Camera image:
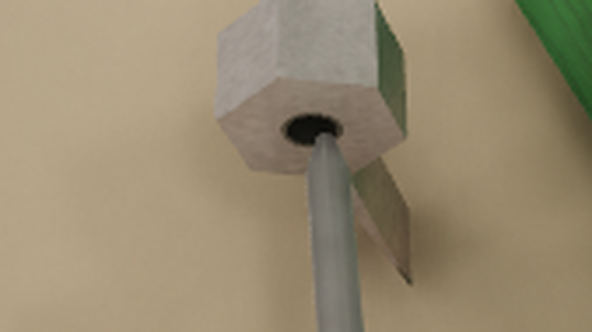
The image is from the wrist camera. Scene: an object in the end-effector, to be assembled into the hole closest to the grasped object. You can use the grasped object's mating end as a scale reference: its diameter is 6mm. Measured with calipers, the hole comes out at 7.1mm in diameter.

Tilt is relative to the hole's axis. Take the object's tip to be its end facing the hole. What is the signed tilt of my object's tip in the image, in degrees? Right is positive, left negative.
-3°
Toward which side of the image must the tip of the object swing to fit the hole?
Right
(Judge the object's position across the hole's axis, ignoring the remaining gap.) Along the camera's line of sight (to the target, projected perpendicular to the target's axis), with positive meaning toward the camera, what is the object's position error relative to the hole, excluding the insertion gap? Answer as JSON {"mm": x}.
{"mm": 2.3}
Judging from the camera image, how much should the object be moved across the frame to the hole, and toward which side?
1.7 mm toward the left
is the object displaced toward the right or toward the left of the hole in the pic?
toward the right
